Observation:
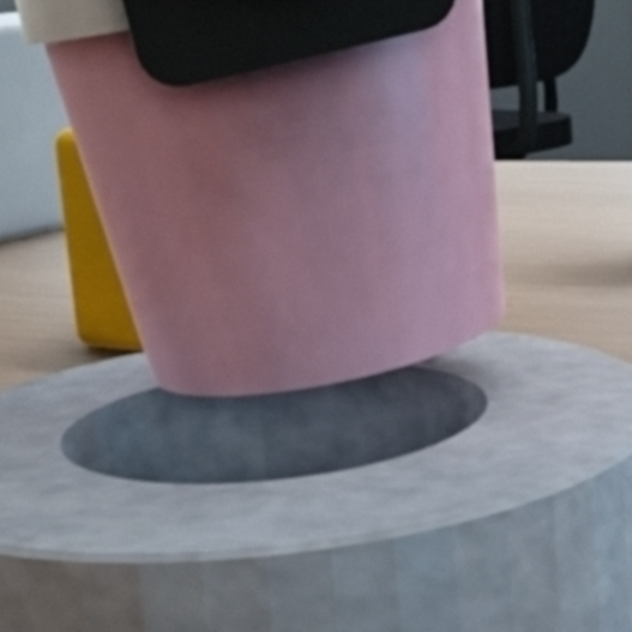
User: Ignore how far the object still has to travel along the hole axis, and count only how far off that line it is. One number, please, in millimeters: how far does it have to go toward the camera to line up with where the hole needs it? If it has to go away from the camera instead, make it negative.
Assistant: +10.0 mm
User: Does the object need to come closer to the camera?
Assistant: Yes.
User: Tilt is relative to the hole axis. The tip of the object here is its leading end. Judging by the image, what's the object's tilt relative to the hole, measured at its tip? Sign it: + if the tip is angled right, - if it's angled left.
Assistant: 6°
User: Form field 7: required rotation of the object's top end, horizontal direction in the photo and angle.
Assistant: Right, 6°
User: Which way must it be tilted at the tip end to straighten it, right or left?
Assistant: left
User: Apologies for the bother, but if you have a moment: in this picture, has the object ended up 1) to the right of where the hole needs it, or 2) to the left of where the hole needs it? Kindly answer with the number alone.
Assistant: 1
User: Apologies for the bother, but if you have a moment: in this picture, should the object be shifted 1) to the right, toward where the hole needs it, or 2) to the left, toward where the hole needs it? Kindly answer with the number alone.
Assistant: 2
